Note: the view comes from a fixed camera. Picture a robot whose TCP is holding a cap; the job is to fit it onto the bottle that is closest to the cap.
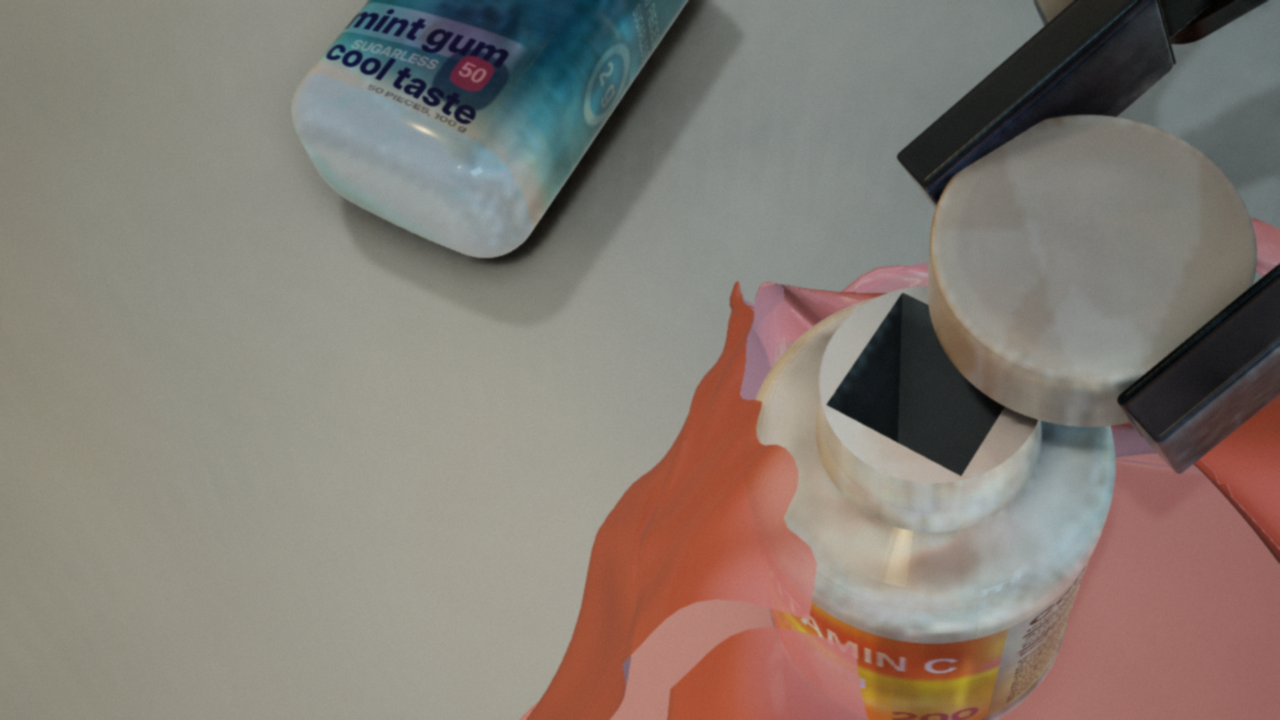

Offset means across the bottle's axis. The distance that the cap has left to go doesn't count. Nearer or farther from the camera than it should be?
farther

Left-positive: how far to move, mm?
17.5 mm

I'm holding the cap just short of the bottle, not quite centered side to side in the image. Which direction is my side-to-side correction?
Leftward.

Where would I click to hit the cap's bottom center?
(1079, 291)

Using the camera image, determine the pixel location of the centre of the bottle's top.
(930, 381)

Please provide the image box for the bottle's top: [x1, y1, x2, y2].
[819, 286, 1044, 483]

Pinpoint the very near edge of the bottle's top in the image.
(912, 482)

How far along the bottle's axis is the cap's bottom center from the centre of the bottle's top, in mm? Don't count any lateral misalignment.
12.2 mm

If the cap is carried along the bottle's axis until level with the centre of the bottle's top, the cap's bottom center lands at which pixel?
(1068, 337)

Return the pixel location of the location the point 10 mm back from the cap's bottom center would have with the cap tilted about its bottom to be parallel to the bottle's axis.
(1088, 251)

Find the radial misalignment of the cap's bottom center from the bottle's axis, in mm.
20.2 mm
